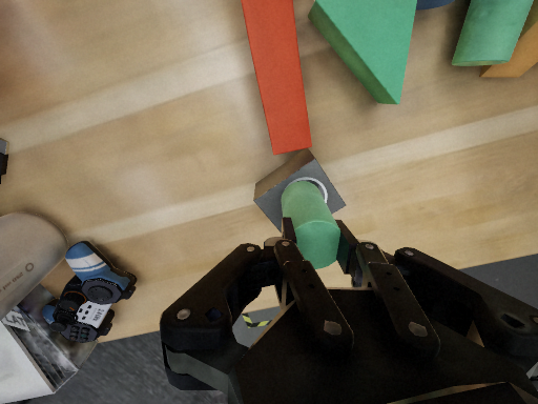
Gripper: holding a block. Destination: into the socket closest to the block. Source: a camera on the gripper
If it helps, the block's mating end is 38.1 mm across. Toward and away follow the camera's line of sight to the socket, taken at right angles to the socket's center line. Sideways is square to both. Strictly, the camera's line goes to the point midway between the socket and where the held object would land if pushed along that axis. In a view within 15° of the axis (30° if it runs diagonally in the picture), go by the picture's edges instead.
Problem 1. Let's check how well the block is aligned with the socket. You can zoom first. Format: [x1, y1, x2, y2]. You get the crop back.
[230, 130, 360, 260]
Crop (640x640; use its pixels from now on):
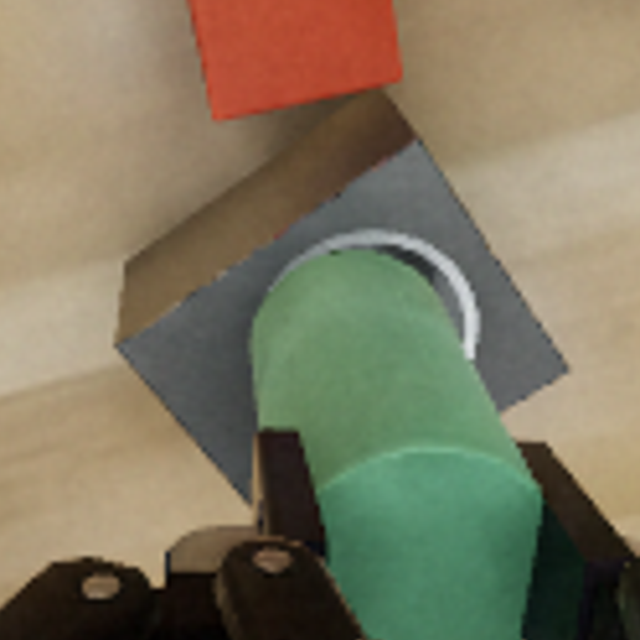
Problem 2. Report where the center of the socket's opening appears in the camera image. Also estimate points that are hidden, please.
[366, 337]
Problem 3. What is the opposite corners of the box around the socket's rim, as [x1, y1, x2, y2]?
[267, 242, 465, 424]
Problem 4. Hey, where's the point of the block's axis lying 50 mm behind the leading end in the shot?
[389, 478]
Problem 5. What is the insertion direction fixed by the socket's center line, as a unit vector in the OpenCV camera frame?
[-0.01, -0.43, 0.90]
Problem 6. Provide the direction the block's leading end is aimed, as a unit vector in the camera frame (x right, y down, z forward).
[0.00, -0.43, 0.90]
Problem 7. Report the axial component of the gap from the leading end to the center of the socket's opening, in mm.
3.5 mm
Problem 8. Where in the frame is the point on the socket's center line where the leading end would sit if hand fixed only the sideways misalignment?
[368, 344]
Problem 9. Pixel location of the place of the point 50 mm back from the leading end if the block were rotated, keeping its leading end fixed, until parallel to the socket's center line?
[391, 479]
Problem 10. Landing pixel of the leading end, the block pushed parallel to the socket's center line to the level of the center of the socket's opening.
[346, 334]
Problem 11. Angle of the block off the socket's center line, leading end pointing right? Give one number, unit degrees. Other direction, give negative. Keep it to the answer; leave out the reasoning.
0
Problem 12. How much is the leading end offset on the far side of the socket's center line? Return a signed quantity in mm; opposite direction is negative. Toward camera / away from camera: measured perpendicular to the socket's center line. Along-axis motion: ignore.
-2.0
